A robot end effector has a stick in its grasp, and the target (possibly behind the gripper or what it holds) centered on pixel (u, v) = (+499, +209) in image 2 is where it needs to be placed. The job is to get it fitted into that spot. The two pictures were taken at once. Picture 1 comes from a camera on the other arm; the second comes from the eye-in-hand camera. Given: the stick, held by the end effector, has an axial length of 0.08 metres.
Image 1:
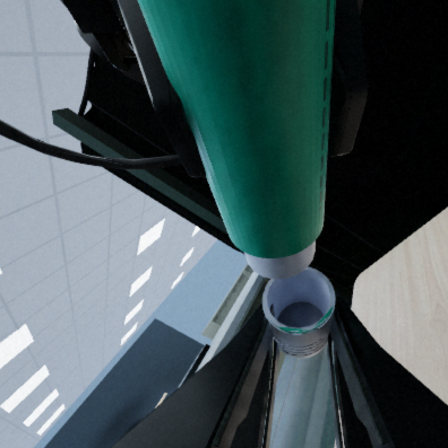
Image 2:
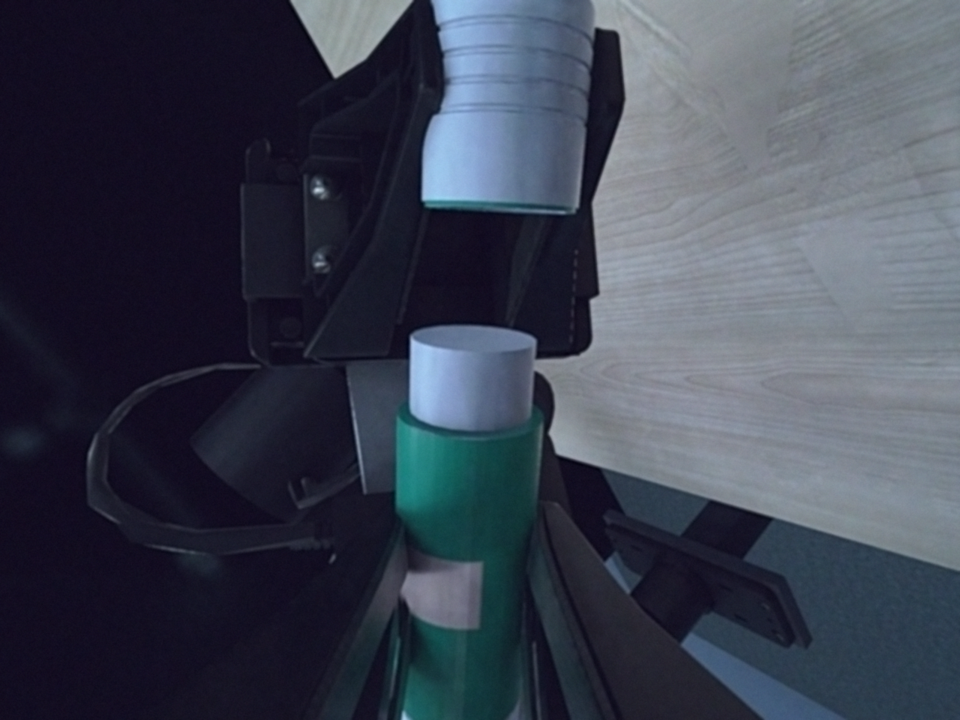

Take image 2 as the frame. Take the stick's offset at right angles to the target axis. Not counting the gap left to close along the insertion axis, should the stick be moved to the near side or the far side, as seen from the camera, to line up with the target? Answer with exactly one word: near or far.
far
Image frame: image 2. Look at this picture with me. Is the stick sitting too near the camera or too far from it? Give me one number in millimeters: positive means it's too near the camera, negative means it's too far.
+6 mm
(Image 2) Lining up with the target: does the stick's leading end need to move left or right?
right
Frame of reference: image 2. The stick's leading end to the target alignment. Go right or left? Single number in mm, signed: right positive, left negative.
3
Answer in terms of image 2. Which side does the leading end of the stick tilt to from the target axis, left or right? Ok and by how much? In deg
0.0 degrees
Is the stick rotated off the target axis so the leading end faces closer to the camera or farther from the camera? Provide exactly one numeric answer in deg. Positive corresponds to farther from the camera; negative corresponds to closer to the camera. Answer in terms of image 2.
0.2
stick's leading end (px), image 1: (280, 249)
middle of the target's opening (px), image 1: (298, 295)
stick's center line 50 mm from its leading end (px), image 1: (247, 31)
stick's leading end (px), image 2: (474, 337)
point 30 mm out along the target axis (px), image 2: (490, 387)
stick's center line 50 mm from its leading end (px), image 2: (461, 606)
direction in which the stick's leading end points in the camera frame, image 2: [0.05, -0.97, -0.24]
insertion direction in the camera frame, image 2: [0.05, -0.97, -0.25]
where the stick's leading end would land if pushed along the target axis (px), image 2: (479, 207)
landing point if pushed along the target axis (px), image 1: (285, 283)
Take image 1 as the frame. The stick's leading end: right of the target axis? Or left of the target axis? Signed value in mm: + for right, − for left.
-4
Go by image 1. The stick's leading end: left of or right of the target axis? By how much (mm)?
left, 4 mm
